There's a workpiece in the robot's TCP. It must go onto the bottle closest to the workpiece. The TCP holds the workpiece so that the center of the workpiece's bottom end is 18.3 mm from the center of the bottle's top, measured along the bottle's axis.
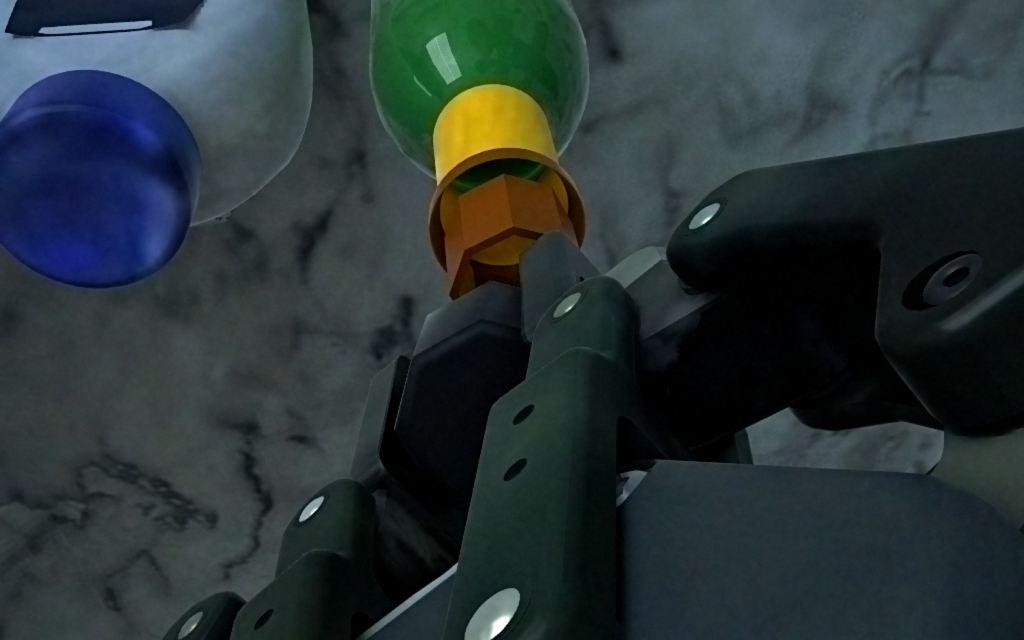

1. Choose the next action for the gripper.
Swing the workpiece's rear end 5° right and 17° away from the camera, pivoting on its leading end. Move the workpiece 4 mm right and 1 mm towards the camera. Then slide it straight on.
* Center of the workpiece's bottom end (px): (503, 365)
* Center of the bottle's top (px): (518, 287)
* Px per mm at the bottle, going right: 6.3
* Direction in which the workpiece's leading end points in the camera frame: [0.04, -0.30, 0.95]
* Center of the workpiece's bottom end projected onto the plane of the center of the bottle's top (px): (494, 298)
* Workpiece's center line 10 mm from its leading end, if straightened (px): (509, 407)
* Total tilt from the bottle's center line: 18°
